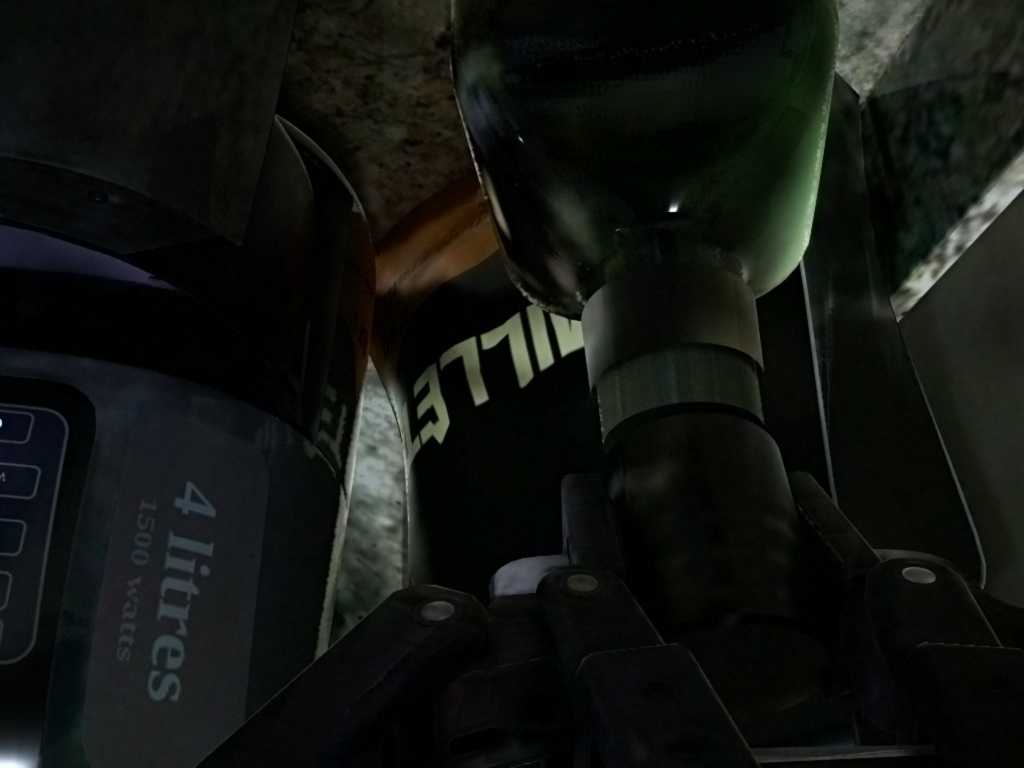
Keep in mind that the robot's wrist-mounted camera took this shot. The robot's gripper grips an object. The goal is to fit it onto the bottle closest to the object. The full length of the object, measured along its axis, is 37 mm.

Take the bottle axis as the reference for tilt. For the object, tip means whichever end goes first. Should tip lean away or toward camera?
toward
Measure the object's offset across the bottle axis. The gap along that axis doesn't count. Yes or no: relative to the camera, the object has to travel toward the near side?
Yes
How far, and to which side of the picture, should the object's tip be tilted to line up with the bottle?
3° to the right
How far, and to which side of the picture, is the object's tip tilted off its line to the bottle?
3° to the left
